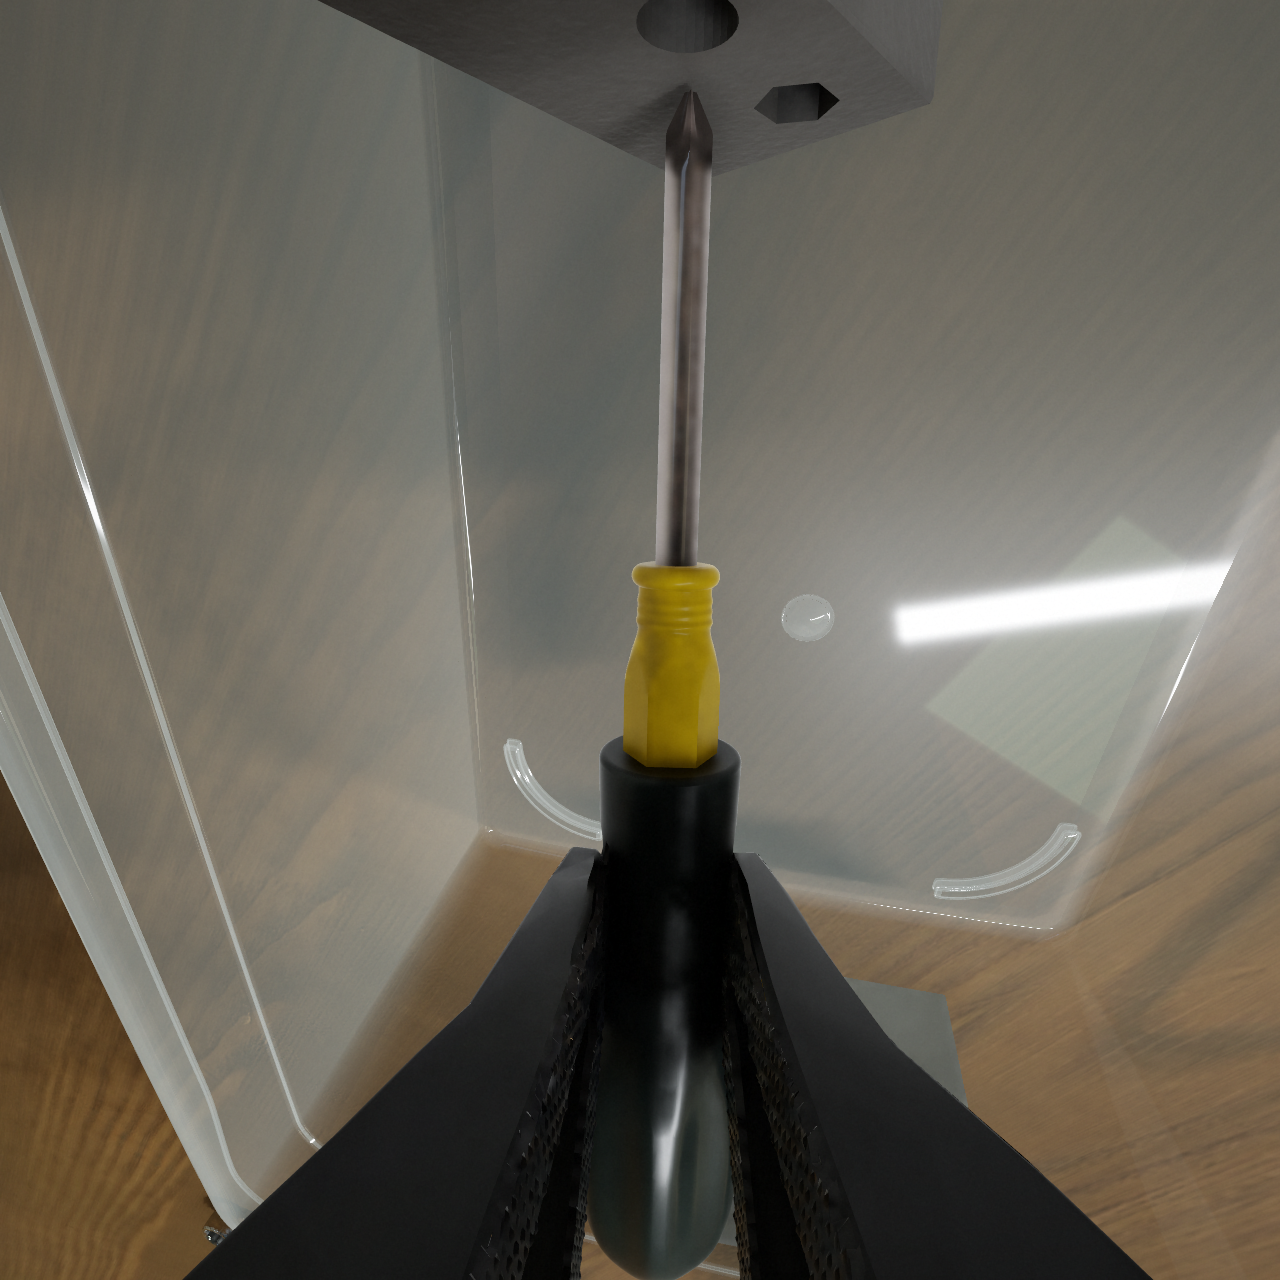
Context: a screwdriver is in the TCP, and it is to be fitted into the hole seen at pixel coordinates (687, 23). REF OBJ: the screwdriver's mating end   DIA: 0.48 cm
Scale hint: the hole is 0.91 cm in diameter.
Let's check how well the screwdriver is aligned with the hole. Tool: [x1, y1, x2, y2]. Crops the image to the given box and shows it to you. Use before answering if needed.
[550, 0, 1080, 530]
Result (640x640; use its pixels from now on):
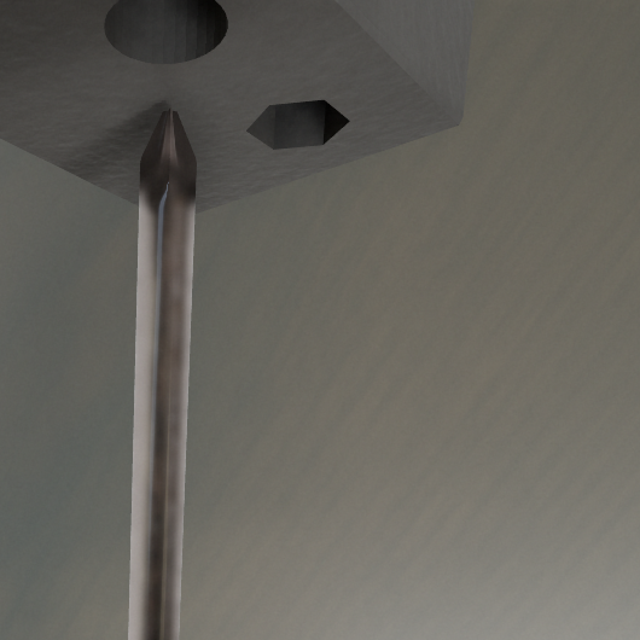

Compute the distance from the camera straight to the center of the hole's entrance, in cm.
8.3 cm

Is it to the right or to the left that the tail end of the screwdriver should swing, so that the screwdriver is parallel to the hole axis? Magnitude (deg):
0.1 deg left

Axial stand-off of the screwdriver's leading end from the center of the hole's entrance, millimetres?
1 mm

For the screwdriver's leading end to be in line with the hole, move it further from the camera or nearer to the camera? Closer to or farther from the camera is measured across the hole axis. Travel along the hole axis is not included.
nearer

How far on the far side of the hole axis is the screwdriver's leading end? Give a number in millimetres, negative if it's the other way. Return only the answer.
9

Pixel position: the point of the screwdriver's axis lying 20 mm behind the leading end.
(162, 366)

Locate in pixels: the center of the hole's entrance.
(165, 27)

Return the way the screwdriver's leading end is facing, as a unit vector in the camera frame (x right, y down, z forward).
[0.02, -0.98, -0.21]

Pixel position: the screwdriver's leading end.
(170, 111)

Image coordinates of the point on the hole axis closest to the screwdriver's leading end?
(165, 47)

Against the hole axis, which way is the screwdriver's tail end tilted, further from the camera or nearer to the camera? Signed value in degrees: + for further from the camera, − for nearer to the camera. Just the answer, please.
-1.0

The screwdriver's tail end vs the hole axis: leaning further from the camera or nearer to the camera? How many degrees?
1.0 deg nearer

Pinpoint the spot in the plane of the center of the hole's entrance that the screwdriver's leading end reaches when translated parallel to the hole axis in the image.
(170, 94)
